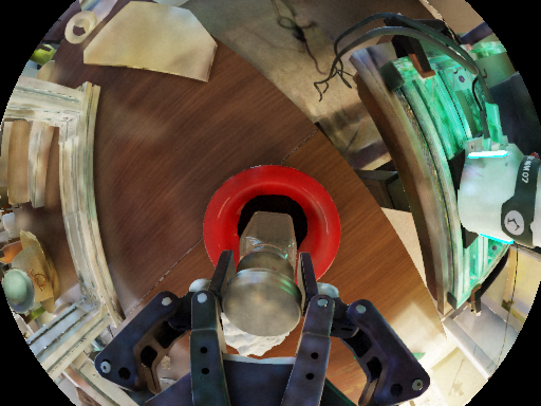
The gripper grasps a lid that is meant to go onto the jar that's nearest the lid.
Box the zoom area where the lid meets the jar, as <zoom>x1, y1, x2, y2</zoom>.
<zoom>200, 210, 330, 340</zoom>
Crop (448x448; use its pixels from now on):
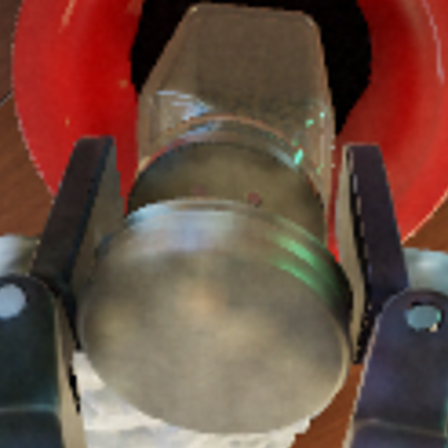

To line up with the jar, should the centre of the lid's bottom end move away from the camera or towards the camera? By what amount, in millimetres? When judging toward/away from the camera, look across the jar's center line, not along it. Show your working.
Leading end at (220, 306), jar at (225, 238)
Gap along the axis ≈ 22.7 mm
Pushed straight on, it lands at (228, 239)
Its miss has a component of 1.4 px away from the camera
Scale that way ≈ 4.14 px/mm
Offset = 1.4 / 4.14 = 0.3 mm
Answer: towards, 0.3 mm

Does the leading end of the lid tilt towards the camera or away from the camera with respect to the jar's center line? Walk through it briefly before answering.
If it were straight, the lid would be seen about 38° from end-on
It's seen about 44° from end-on
Its rear end leans 44 - 38 = 6° away from the camera, so its leading end points towards the camera
Answer: towards

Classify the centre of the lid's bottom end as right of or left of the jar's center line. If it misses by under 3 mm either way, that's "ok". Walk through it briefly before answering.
Leading end at (220, 306), jar at (225, 238)
Gap along the axis ≈ 22.7 mm
Pushed straight on, it lands at (228, 239)
Its miss has a component of 2.7 px right
Scale that way ≈ 4.99 px/mm
Offset = 2.7 / 4.99 = 0.5 mm
Answer: ok
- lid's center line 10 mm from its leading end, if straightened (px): (216, 343)
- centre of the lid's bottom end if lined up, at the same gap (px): (217, 304)
